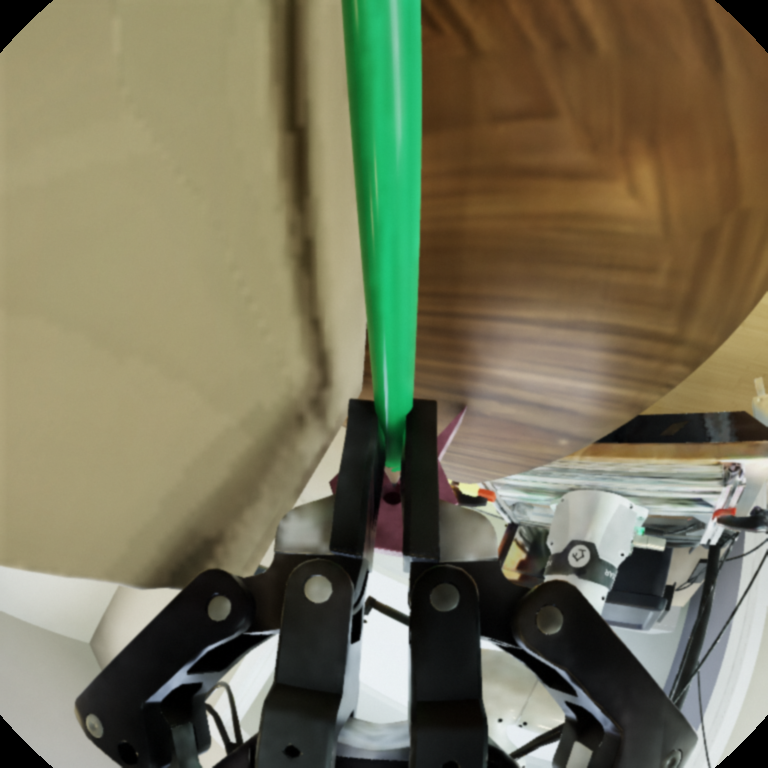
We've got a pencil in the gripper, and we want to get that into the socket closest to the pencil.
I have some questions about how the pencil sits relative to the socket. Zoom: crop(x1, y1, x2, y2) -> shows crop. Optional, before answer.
crop(340, 430, 440, 530)
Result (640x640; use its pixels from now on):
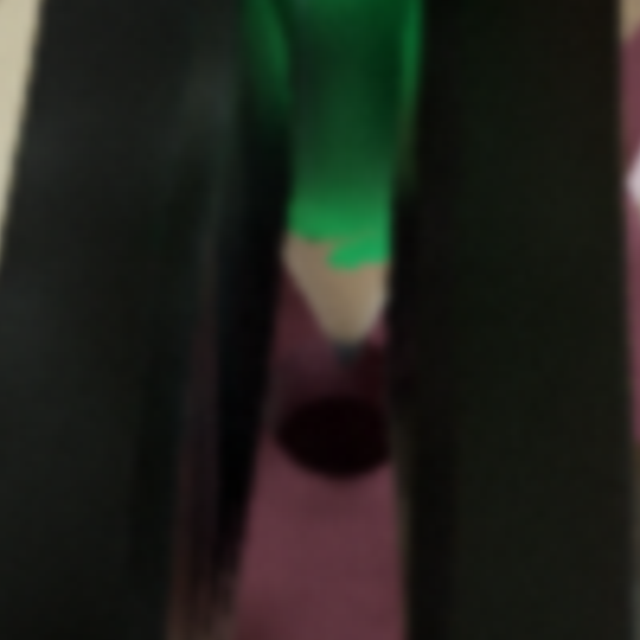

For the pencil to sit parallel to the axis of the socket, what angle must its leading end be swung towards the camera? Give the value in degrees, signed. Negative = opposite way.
-5

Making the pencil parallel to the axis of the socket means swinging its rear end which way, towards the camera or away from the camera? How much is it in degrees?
5° towards

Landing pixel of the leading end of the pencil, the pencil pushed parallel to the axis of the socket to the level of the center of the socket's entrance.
(346, 373)

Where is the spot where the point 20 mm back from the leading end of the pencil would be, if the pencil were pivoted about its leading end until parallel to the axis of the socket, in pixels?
(349, 234)

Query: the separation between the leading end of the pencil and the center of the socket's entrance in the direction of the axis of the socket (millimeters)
2

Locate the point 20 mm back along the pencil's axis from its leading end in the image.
(343, 203)

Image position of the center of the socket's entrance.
(339, 405)

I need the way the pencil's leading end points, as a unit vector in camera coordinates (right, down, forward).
[0.03, 0.63, 0.78]

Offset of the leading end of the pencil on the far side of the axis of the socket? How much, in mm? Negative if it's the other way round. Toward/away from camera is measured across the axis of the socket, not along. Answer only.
2

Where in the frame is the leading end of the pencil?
(346, 362)

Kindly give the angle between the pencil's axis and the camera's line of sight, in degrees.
22
